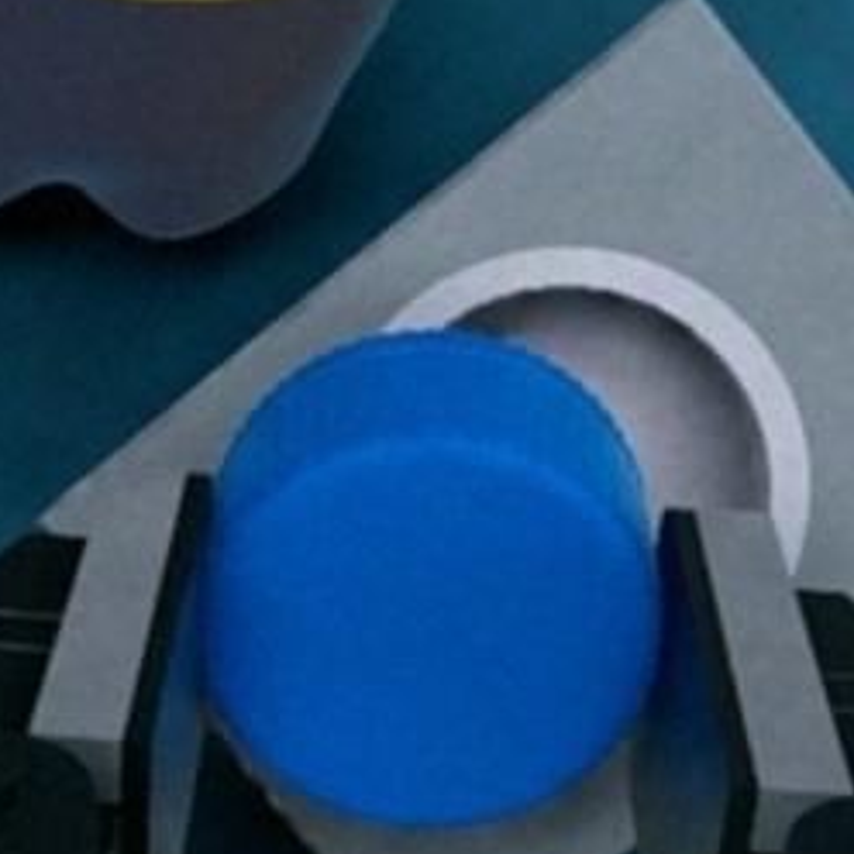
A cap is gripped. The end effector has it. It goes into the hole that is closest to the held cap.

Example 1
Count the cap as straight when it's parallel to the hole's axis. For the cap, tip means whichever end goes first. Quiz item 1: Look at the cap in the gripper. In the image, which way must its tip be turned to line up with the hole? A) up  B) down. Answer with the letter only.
B
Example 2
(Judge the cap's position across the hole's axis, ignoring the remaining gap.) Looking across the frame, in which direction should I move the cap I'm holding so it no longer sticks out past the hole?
To the right.
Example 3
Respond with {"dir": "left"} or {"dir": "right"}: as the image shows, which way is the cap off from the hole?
{"dir": "left"}
